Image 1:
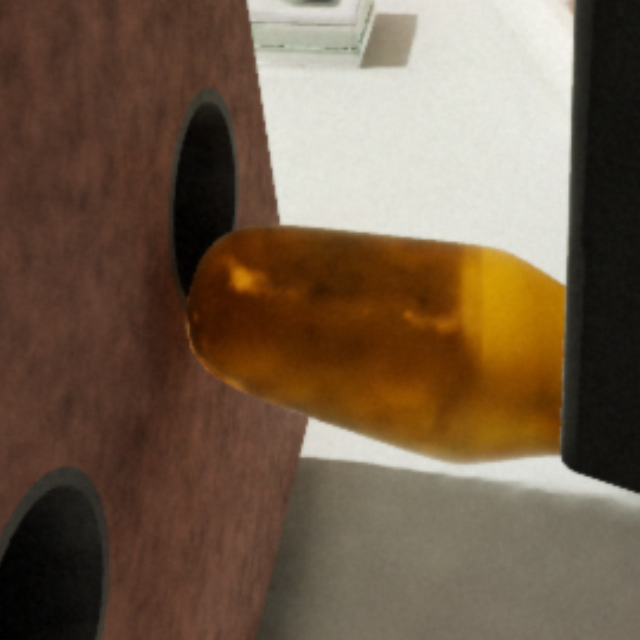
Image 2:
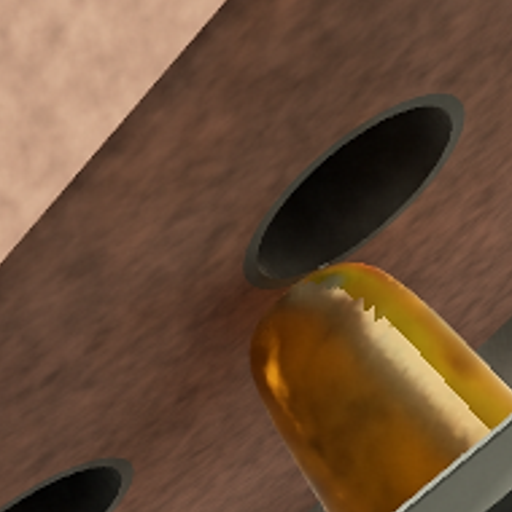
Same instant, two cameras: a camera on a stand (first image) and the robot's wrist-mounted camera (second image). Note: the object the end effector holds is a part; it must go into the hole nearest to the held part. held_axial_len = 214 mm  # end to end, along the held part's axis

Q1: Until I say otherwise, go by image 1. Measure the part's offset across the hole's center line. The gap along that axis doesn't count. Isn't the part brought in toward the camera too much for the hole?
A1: Yes

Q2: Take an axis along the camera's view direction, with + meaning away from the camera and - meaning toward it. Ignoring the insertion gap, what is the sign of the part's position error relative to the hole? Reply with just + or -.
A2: -

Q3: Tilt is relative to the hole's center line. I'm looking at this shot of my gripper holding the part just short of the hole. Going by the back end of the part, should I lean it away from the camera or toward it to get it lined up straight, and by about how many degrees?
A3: Toward the camera, 3°

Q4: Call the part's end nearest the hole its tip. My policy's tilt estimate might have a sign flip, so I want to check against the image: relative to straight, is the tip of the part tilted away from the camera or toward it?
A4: The tip is tilted toward the camera.

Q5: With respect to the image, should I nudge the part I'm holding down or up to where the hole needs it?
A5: up

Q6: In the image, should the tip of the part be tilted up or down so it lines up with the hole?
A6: down
